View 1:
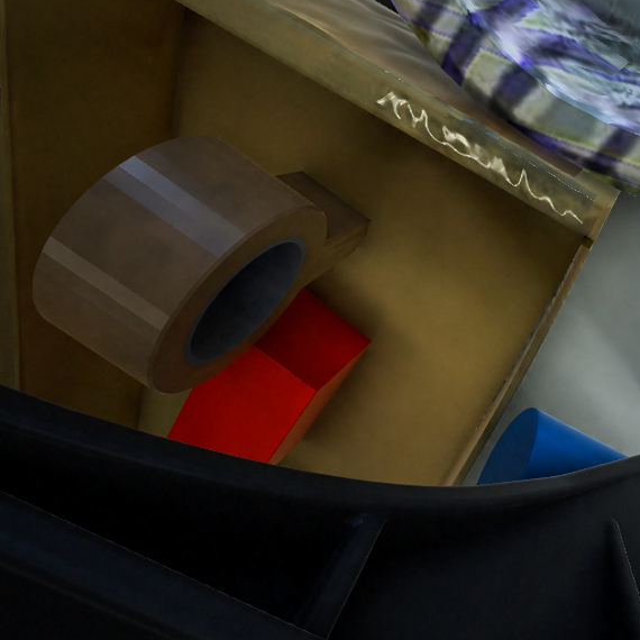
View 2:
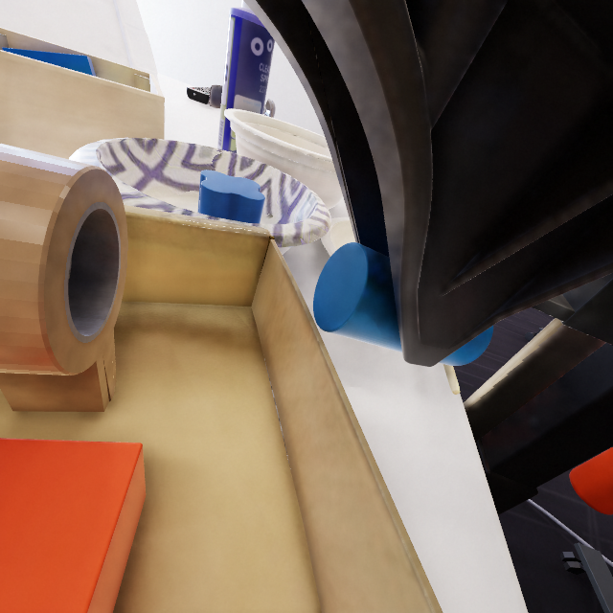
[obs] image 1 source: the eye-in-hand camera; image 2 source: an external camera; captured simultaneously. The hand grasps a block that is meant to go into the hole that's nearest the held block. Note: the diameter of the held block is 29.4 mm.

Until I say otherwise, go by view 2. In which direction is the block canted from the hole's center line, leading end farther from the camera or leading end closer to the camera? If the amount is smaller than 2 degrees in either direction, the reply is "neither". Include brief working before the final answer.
Leading end at (336, 286)
20 mm back along its center line: (384, 303)
If it were straight, that would be at (390, 294)
The difference has a component of 4.0 px farther from the camera
At about 1.69 px/mm, that's 4.0 / 1.69 = 2.4 mm
Its tail end leans asin(2.4 / 20) = 7° that way, so its leading end points closer to the camera
=> closer
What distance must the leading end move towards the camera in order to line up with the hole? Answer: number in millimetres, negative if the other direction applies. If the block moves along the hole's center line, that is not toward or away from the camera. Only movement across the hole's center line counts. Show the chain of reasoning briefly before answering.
View 2: leading end at (336, 286), hole at (98, 273)
View 1: leading end at (501, 470), hole at (250, 300)
Let g be the gap along the axis, d the offset away from view 2's camera, and s the offset downward in view 2
s ≈ -6.1 mm
In view 2 it looks 60.6 mm out along the axis: 0.95 g + 0.3 d + 0.01 s = 60.6
In view 1 it looks -0.6 mm across the axis (down is positive): -0.98 d - 0.19 s = -0.6
Solving: g = 63.3 mm, d = 1.8 mm
=> 1.8
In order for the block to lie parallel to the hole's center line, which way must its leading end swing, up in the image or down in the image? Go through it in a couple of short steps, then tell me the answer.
Leading end at (336, 286)
20 mm back along its center line: (384, 303)
If it were straight, that would be at (390, 294)
The difference has a component of 9.2 px down in the image
At about 2.94 px/mm, that's 9.2 / 2.94 = 3.1 mm
Its tail end leans asin(3.1 / 20) = 9° that way, so its leading end points up in the image
=> down
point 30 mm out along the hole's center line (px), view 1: (370, 383)
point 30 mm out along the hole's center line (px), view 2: (226, 290)
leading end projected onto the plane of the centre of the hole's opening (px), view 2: (104, 248)
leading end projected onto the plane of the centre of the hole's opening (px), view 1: (243, 292)
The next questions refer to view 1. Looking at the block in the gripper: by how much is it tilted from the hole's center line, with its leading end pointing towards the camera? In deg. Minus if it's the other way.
8
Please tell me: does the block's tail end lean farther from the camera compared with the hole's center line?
yes
